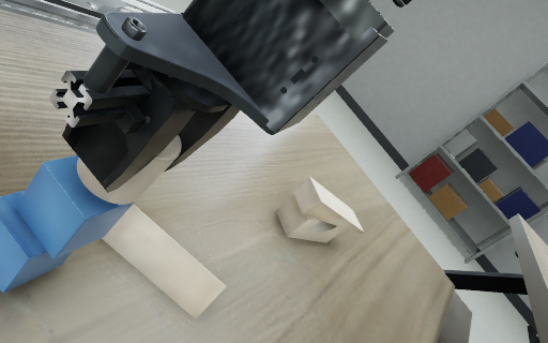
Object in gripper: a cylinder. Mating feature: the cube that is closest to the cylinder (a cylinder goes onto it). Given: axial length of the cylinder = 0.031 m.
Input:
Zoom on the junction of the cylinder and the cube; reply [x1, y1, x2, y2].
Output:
[20, 80, 200, 260]
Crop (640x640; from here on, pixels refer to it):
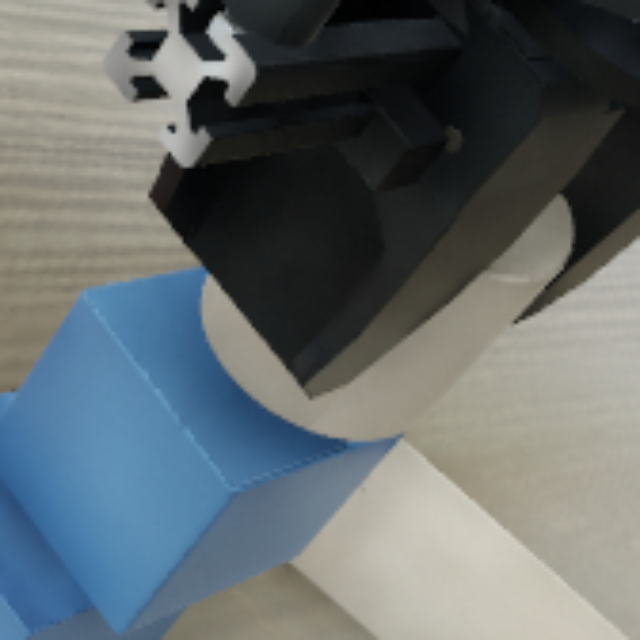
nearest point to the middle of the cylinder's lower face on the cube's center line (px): (270, 346)
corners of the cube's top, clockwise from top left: (76, 286), (281, 247), (419, 424), (234, 493)
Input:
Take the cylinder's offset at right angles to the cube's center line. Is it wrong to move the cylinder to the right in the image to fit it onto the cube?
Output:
Yes
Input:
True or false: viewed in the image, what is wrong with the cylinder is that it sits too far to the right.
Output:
True
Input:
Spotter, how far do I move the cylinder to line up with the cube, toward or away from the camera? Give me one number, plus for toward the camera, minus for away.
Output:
+5 mm
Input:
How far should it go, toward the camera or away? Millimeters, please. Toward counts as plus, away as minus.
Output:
+5 mm
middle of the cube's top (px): (259, 359)
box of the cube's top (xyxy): [76, 247, 419, 493]
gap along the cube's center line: 3 mm
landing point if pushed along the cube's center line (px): (313, 355)
